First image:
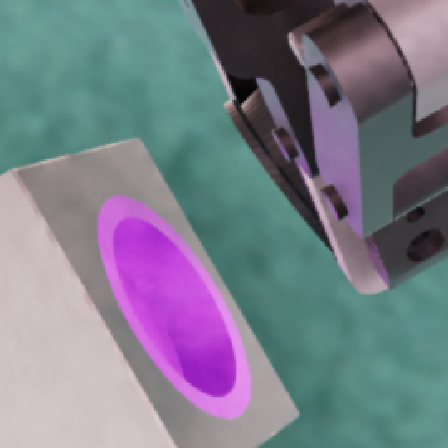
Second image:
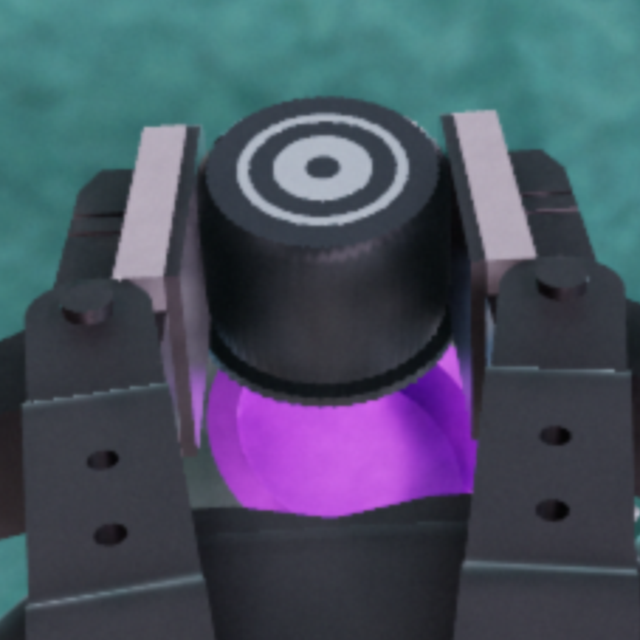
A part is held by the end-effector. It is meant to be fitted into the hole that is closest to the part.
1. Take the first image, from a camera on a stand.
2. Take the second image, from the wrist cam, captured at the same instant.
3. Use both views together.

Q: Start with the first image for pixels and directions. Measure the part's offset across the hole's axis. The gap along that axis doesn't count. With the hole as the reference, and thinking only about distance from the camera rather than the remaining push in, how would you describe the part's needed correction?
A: Closer to the camera

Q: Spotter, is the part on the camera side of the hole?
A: No

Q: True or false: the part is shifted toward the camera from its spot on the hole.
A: False

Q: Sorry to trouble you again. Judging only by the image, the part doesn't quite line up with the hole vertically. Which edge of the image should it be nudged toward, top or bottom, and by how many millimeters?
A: Bottom, 7.8 mm

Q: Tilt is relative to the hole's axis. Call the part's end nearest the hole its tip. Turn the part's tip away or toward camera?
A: away

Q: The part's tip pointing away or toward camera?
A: toward

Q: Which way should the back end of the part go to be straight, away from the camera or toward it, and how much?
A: Toward the camera, 13.0 degrees.

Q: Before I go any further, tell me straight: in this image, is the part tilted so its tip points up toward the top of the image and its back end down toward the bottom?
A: No

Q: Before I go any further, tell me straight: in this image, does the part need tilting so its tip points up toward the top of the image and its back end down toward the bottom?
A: Yes

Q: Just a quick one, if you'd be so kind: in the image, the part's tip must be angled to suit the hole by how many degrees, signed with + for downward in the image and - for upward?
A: -6.3°
